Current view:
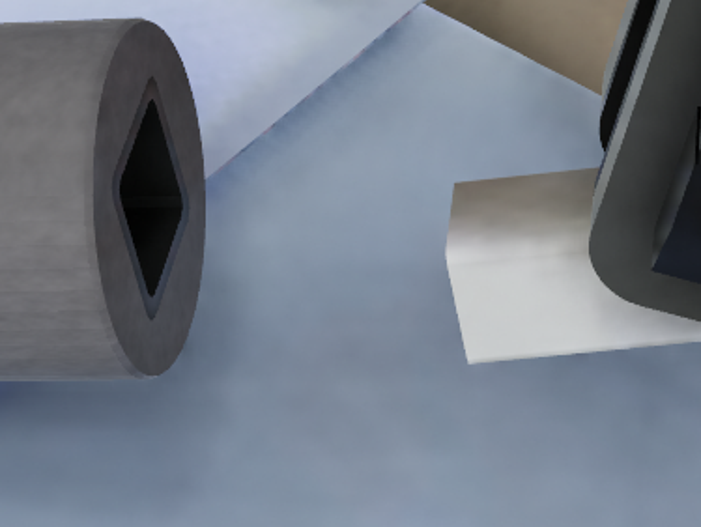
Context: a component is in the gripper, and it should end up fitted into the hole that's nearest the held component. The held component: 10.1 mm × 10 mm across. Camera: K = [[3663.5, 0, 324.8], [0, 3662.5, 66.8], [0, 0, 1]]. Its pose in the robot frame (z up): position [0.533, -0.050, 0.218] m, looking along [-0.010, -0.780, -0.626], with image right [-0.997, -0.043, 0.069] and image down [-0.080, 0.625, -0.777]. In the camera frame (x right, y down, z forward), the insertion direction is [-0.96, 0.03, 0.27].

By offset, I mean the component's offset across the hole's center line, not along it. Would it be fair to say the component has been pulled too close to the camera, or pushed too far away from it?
pulled
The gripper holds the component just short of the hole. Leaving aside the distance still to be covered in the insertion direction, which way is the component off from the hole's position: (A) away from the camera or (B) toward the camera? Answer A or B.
B
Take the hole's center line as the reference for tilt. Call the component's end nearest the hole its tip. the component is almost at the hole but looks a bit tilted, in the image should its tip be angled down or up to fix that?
its tip should be angled up.
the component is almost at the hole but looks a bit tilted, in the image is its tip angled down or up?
its tip is angled down.
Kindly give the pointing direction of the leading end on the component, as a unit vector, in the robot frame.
[0.96, -0.03, -0.27]
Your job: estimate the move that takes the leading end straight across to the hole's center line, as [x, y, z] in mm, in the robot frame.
[-0.8, -7.7, 1.3]
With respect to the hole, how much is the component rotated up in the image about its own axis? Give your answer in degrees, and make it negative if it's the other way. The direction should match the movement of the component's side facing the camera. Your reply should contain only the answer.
+6
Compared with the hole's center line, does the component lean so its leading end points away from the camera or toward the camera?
Toward
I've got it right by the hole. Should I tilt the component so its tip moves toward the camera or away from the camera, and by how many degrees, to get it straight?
Tip away from the camera, 5°
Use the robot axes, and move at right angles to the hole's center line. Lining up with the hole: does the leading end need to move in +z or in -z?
+z
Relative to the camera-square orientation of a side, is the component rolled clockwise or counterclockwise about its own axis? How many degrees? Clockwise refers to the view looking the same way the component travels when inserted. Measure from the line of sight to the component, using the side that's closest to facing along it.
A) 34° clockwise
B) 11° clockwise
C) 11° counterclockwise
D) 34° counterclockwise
D
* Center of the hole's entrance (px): (151, 198)
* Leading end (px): (461, 272)
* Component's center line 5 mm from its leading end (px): (530, 265)
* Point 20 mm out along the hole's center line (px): (408, 192)
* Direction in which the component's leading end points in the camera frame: [-0.98, 0.11, 0.18]
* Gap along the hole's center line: 25 mm
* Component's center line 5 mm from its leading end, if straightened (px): (529, 271)
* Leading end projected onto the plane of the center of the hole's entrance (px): (131, 278)
